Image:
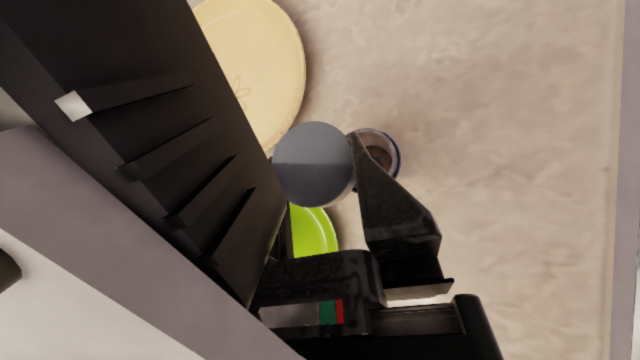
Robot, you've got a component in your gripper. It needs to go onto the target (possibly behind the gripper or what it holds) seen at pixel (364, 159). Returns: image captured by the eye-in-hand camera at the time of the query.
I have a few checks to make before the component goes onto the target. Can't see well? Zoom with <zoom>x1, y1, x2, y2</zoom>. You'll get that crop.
<zoom>240, 20, 460, 240</zoom>
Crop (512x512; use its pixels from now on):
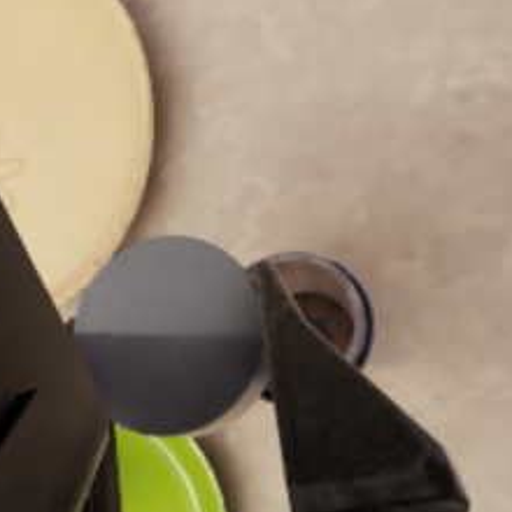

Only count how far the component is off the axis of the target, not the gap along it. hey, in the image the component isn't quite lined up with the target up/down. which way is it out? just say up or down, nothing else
down

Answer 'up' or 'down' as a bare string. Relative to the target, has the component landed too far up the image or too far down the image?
down

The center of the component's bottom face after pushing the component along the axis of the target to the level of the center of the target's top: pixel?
x=198, y=347

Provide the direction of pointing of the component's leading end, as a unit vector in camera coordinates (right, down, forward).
[0.30, 0.11, 0.95]

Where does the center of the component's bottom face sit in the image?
x=185, y=345

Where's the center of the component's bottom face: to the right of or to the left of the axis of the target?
Left

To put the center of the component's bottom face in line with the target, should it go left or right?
Right

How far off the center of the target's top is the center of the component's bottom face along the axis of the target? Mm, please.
Hard to tell when looking along the axis: roughly 1 to 17 mm. A look from the side would settle it.

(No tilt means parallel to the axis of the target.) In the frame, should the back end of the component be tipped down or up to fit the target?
down

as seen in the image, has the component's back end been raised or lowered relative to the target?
it's been raised.

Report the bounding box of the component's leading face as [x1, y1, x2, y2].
[102, 256, 276, 436]

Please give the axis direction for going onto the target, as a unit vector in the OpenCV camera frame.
[0.27, 0.00, 0.96]

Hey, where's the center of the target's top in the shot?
x=288, y=323

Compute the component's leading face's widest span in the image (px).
182 px

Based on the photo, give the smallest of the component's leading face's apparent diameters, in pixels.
171 px
